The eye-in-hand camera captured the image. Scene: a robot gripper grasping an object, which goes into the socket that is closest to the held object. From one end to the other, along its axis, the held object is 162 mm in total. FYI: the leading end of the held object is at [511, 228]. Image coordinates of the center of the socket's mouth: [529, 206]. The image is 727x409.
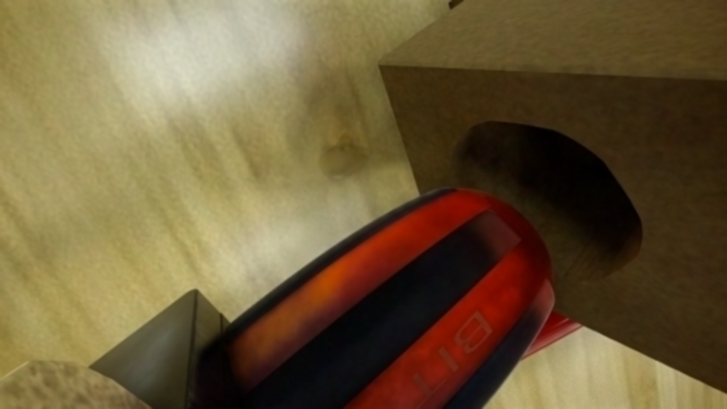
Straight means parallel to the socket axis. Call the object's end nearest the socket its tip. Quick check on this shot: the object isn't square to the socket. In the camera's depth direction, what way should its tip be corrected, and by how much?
Away from the camera, 12°
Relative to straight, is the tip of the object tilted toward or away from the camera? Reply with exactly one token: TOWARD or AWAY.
TOWARD
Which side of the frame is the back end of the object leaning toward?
Left
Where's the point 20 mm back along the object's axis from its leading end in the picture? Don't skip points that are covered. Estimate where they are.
[414, 312]
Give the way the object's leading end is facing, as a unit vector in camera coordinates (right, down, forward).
[0.77, -0.61, 0.16]
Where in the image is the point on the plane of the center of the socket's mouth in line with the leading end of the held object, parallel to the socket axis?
[529, 207]
